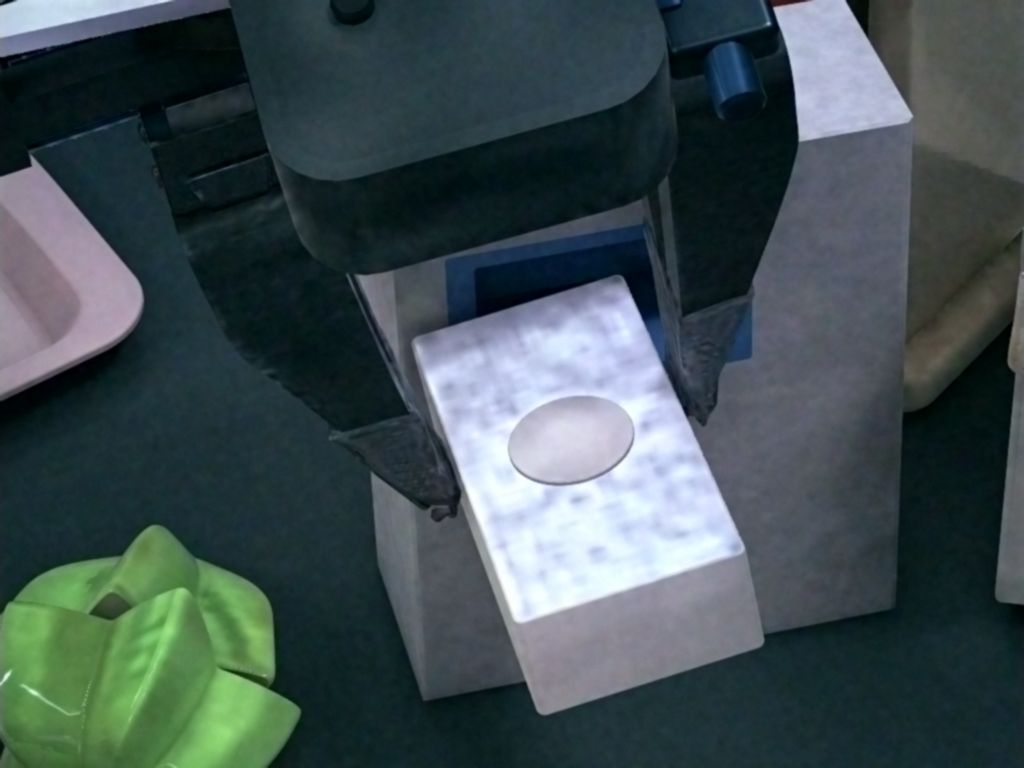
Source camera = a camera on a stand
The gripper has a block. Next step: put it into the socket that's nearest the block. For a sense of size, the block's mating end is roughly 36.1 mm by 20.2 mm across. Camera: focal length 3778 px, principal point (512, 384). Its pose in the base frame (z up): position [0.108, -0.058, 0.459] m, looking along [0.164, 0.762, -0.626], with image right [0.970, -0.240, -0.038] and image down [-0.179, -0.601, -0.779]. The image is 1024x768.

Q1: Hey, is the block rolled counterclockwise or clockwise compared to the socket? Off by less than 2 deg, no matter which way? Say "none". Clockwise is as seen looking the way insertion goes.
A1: Counterclockwise

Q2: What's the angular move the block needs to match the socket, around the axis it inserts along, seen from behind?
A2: 9 degrees clockwise
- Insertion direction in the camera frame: [-0.24, -0.60, 0.76]

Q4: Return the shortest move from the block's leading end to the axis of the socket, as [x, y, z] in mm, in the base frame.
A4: [13.3, 0.0, 4.0]
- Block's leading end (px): (527, 351)
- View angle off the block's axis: 40 deg
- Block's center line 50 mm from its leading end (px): (605, 544)

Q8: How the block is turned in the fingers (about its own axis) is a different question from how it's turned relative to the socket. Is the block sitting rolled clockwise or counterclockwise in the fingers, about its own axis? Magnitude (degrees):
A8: Clockwise, 2 deg
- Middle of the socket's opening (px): (601, 309)
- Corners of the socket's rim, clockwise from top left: (474, 268), (724, 224), (724, 349), (480, 394)

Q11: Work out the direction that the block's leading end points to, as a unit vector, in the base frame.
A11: [0.00, 1.00, 0.00]

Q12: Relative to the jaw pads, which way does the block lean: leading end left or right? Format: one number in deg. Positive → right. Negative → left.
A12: -1

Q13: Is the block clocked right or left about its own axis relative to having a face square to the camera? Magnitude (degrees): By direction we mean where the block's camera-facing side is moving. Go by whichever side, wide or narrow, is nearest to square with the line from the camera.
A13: Right, 6 deg
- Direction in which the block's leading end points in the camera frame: [-0.24, -0.60, 0.76]
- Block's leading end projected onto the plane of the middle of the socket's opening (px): (523, 343)
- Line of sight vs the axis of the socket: 40 deg
